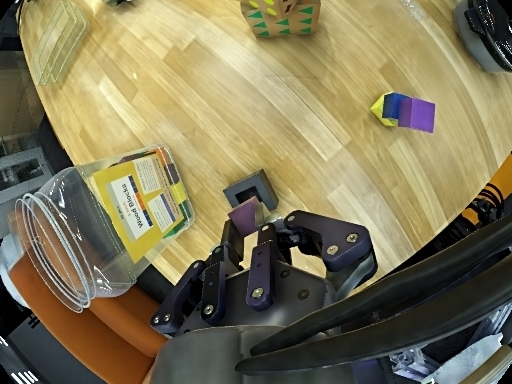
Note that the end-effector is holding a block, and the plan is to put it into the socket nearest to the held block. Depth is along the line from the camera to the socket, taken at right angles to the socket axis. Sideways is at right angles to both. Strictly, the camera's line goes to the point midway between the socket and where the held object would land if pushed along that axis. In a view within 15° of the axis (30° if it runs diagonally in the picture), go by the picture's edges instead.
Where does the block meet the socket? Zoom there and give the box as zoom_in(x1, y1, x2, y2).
zoom_in(210, 150, 310, 250)
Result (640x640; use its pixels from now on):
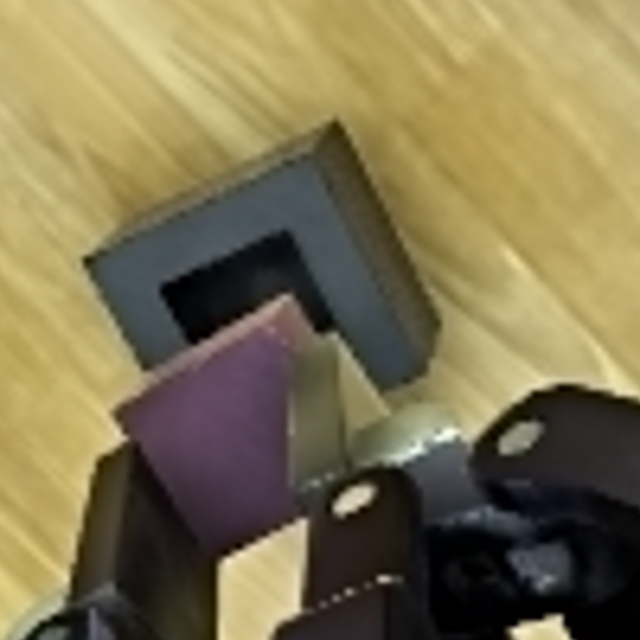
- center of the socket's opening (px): (255, 323)
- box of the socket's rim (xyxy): [157, 227, 356, 412]
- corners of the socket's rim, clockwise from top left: (157, 287), (287, 227), (356, 359), (226, 412)
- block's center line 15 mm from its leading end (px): (248, 428)
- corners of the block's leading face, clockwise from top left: (147, 372), (291, 290), (376, 434), (232, 511)
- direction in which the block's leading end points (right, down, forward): [0.10, -0.14, 0.99]
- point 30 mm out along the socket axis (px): (212, 391)
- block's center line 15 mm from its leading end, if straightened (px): (237, 446)
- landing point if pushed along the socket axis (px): (302, 327)

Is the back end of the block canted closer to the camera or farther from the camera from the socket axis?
closer

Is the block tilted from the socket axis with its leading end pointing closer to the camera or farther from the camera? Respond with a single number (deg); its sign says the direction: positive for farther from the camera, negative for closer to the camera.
12

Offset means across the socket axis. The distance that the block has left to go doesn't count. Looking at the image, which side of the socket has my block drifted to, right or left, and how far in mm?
Right, 7.3 mm

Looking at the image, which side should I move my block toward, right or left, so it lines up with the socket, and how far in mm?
Left, 7.3 mm
